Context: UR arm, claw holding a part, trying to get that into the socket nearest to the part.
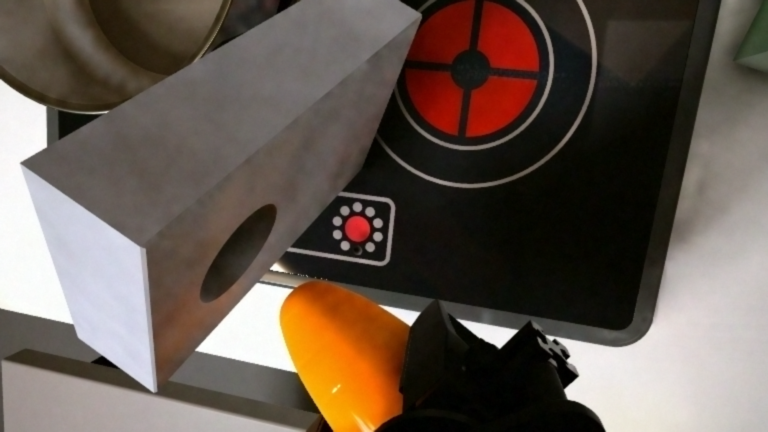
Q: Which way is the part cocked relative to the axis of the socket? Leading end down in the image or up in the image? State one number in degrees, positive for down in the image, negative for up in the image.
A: -11
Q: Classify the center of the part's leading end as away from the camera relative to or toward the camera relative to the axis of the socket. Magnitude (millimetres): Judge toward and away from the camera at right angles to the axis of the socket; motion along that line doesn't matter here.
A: away, 13.1 mm
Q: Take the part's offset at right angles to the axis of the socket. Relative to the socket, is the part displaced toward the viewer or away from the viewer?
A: Away from the viewer
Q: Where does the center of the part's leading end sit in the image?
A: [291, 292]
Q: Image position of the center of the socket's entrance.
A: [240, 253]
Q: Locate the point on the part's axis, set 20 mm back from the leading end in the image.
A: [341, 342]
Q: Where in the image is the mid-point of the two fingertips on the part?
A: [401, 381]
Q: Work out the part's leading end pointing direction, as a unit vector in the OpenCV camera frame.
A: [-0.71, -0.69, 0.13]
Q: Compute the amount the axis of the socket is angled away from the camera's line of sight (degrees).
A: 74 degrees
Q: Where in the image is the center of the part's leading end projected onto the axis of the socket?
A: [286, 284]
